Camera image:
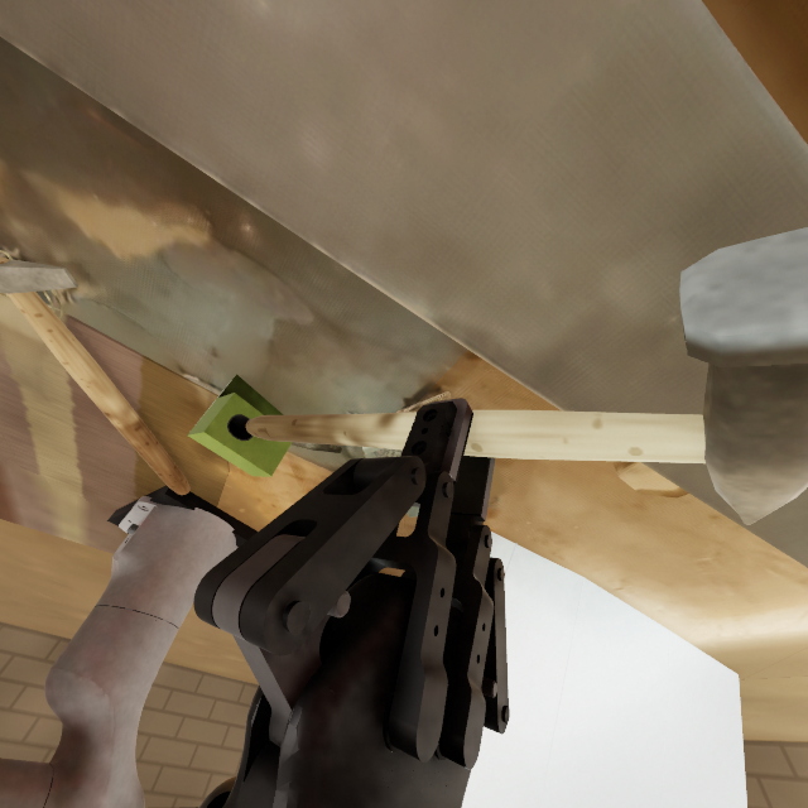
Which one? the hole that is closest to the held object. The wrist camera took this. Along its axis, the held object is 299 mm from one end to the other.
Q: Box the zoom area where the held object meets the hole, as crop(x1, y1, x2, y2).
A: crop(200, 370, 330, 500)
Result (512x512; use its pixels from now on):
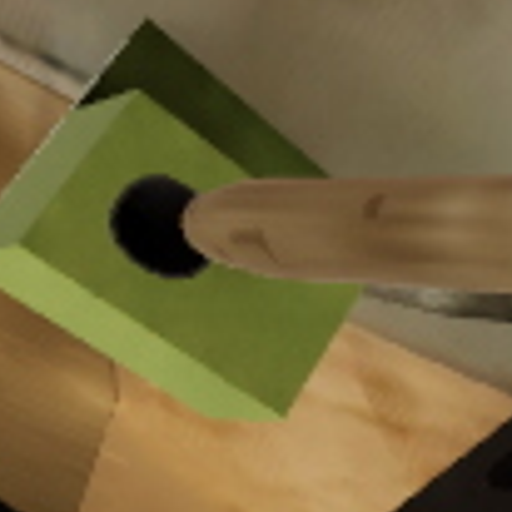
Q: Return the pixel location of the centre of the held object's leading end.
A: (219, 227)
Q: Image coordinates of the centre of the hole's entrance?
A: (167, 227)
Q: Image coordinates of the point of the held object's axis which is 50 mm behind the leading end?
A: (354, 229)
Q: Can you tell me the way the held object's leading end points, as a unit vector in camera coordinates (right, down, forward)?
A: [-0.77, 0.03, 0.64]
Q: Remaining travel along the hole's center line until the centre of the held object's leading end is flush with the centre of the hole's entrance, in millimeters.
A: 37.2 mm
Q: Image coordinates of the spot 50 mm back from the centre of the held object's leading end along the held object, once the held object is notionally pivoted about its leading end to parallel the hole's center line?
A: (351, 204)
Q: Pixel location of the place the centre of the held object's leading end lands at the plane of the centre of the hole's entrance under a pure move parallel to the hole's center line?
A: (138, 240)
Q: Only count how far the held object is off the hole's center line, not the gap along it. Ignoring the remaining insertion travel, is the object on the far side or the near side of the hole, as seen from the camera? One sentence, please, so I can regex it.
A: It is on the near side.
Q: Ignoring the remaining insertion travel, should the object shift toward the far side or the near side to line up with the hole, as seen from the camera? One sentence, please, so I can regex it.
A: It should shift toward the far side.
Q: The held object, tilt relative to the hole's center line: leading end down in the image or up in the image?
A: up
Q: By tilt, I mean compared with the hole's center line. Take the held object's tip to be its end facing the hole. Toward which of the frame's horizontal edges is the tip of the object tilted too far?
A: Toward the top edge
